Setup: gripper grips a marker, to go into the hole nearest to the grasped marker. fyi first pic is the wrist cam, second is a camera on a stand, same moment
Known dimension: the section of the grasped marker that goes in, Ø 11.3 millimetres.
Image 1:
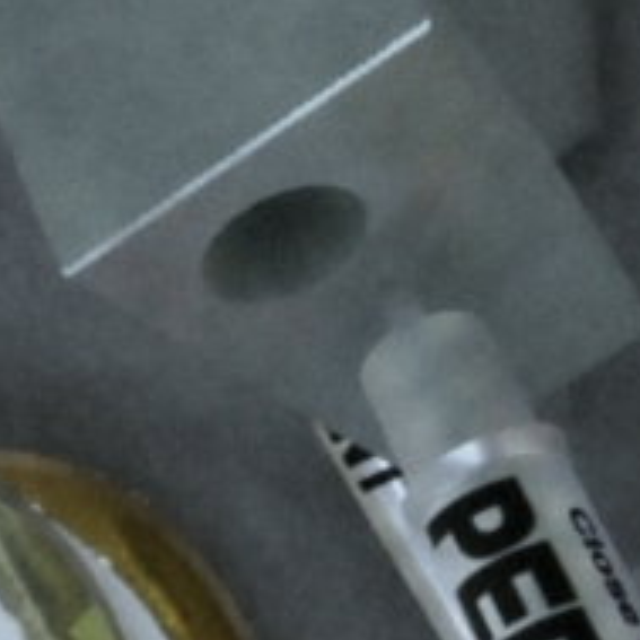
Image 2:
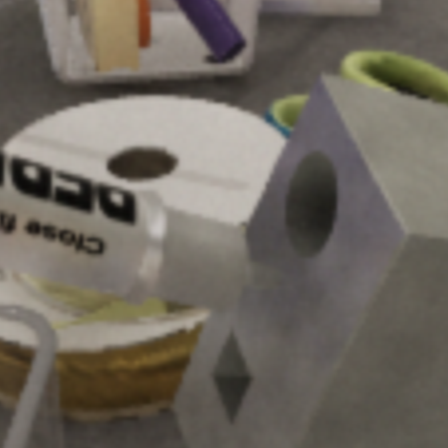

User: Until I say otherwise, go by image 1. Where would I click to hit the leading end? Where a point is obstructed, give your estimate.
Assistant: [387, 282]

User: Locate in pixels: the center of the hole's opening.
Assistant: [286, 246]

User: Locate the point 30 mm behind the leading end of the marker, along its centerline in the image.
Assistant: [533, 575]

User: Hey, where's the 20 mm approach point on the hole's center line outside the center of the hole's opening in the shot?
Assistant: [389, 449]

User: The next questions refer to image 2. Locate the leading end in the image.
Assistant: [279, 279]

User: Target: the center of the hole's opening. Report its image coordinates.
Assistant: [310, 204]

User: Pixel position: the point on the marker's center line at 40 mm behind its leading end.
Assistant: [1, 209]

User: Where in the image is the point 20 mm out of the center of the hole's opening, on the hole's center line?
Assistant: [175, 179]

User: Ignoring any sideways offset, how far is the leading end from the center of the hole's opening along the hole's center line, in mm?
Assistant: 1.9 mm

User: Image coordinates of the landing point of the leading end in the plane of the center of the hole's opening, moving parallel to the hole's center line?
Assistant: [291, 281]

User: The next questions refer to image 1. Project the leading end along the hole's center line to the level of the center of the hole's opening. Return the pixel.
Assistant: [378, 265]

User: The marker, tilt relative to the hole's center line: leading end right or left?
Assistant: Right

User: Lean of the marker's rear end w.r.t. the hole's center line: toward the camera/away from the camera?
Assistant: Toward

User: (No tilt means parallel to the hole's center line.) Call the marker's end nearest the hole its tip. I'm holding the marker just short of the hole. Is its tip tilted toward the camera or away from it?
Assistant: Away from the camera.

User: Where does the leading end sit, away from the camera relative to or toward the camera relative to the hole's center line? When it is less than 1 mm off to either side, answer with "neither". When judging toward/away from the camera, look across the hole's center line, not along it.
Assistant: Away

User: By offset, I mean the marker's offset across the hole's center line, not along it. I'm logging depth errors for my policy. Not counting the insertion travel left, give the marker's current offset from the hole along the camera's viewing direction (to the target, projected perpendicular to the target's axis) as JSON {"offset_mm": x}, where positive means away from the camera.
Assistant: {"offset_mm": 9.1}
